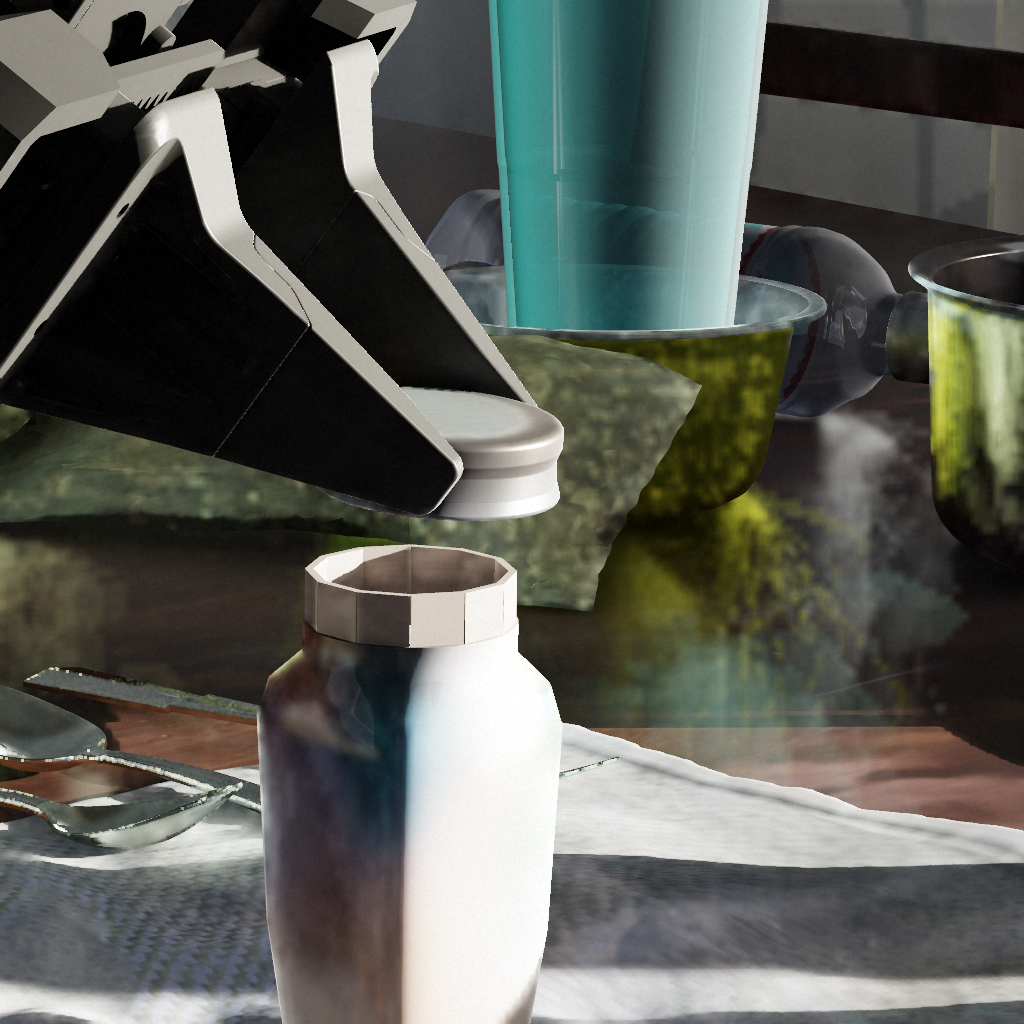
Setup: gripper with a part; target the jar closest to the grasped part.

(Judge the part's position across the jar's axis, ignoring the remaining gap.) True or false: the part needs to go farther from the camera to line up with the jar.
True
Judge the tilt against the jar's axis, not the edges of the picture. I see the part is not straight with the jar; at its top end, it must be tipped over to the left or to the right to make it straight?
It must be tipped to the left.
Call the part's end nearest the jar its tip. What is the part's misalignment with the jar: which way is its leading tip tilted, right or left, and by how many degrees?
Left, 4 degrees
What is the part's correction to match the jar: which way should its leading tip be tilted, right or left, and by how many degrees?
Right, 4 degrees
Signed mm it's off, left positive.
-3.9 mm
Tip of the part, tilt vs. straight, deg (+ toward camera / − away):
-2°
